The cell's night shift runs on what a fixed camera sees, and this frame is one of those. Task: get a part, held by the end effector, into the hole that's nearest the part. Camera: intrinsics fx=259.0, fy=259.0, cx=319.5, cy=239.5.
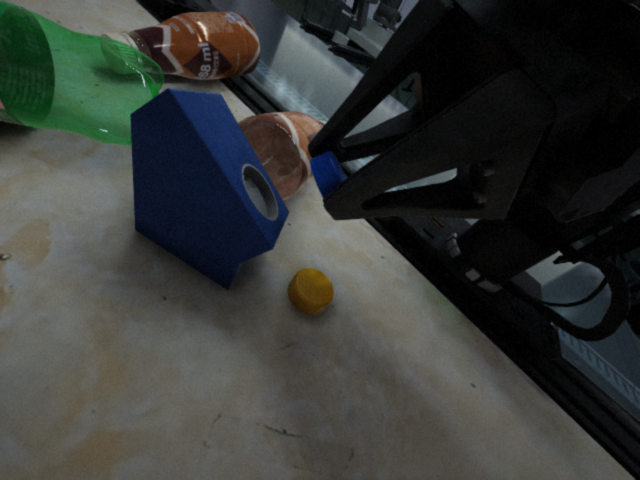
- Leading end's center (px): (323, 185)
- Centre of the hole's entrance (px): (261, 192)
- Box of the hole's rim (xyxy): [243, 166, 276, 218]
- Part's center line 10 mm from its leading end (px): (340, 177)
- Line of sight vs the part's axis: 80°
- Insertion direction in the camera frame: [-0.89, 0.37, 0.25]
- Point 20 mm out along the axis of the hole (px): (293, 176)
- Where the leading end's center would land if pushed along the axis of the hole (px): (272, 210)
